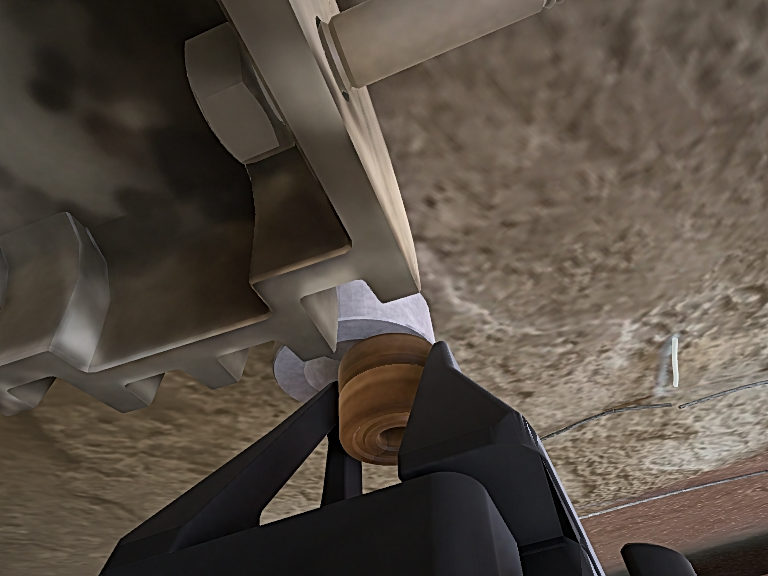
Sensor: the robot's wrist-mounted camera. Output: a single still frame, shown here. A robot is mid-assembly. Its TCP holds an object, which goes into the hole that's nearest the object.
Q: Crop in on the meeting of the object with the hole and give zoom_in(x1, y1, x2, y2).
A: zoom_in(270, 220, 570, 520)
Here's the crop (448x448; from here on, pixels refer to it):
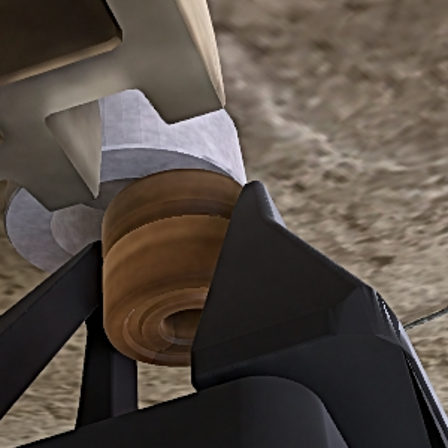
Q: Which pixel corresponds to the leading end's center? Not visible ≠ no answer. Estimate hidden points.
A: [179, 217]
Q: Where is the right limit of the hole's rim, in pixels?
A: [206, 218]
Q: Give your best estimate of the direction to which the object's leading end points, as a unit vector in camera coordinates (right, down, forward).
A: [-0.08, -0.67, 0.74]
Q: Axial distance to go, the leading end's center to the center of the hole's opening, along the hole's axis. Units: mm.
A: 2.7 mm
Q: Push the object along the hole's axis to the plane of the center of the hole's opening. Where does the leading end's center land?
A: [178, 207]
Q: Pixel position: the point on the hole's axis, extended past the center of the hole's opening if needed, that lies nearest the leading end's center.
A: [130, 235]
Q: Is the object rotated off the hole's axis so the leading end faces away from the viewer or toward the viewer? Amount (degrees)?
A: 5° away
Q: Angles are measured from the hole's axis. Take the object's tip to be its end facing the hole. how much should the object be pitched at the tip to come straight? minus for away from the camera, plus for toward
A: +5°
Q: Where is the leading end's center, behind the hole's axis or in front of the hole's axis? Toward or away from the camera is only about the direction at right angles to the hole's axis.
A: in front
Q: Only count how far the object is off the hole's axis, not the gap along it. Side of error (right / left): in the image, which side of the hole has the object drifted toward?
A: Right
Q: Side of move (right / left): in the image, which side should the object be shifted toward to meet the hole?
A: Left
